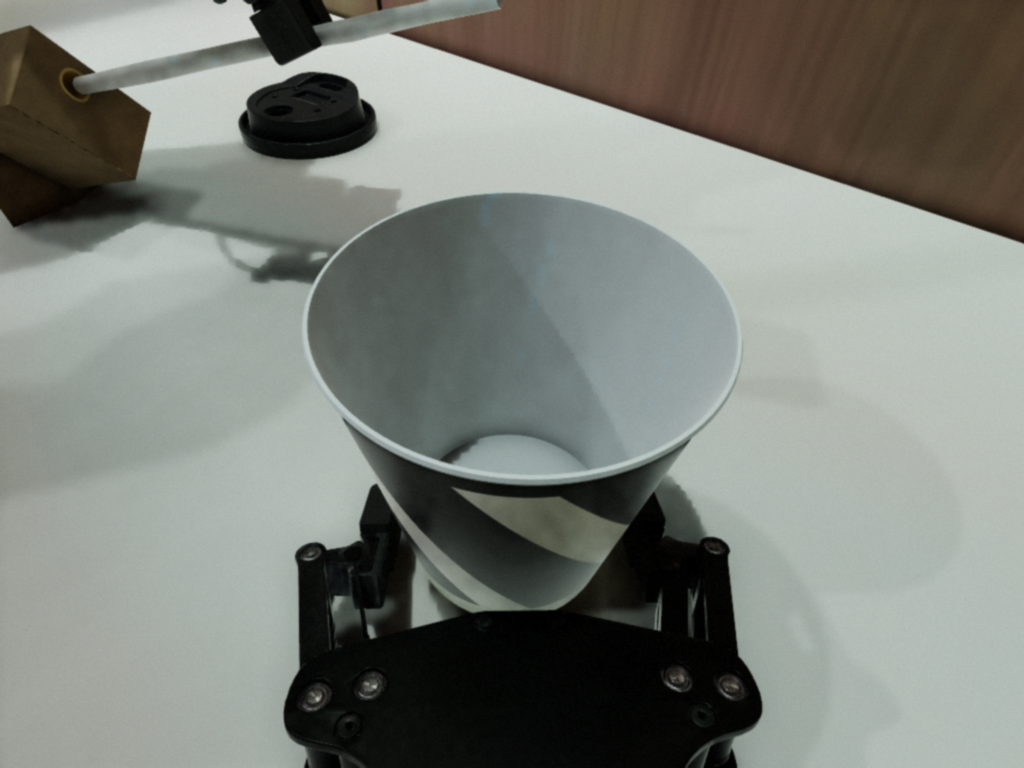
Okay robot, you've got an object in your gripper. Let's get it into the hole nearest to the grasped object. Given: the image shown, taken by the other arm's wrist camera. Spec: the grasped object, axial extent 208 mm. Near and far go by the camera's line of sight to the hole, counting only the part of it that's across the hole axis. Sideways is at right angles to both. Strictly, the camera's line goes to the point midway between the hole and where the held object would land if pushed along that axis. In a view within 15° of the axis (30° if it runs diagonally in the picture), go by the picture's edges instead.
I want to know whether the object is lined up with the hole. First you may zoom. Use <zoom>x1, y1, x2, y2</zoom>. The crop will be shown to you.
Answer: <zoom>30, 50, 130, 150</zoom>
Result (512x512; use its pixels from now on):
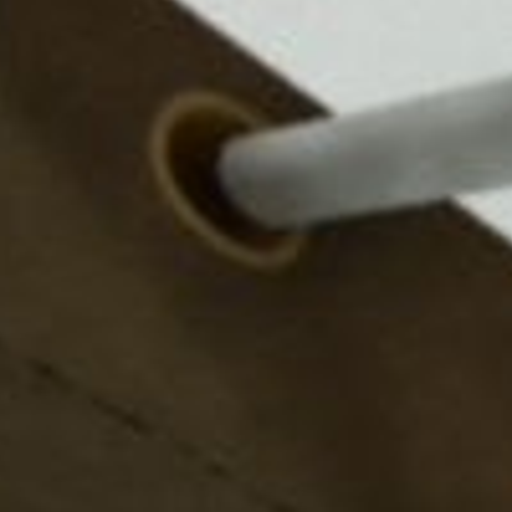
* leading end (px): (262, 182)
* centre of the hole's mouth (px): (234, 180)
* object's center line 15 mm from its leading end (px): (380, 157)
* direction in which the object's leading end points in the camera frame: [-0.95, -0.02, 0.31]
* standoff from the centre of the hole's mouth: 0.5 mm
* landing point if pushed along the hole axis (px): (259, 183)
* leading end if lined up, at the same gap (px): (237, 179)
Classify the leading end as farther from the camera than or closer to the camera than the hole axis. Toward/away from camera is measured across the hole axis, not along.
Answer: farther
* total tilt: 0°
